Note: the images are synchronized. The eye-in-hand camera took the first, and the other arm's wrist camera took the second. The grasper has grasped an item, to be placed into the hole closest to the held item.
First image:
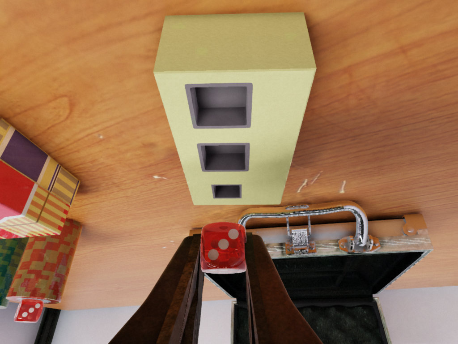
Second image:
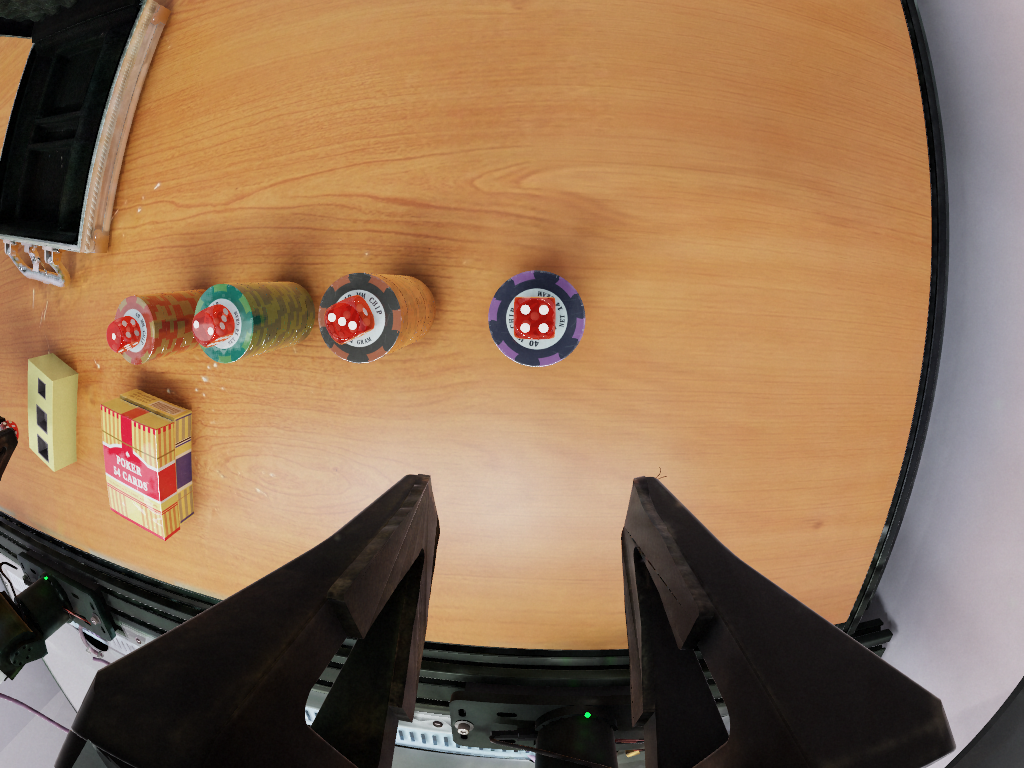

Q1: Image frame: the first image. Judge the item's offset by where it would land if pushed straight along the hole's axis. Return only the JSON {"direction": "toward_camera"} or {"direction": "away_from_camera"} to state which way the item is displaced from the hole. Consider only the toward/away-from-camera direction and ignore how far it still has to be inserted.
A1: {"direction": "toward_camera"}

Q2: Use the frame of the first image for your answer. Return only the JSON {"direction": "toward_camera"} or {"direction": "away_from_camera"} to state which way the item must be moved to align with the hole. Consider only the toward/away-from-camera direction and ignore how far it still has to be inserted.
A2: {"direction": "away_from_camera"}

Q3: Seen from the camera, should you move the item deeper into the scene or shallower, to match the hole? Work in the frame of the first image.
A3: Deeper

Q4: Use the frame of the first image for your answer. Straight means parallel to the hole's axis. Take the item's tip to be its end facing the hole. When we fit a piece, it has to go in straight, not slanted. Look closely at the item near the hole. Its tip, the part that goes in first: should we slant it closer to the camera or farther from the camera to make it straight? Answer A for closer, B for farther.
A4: B
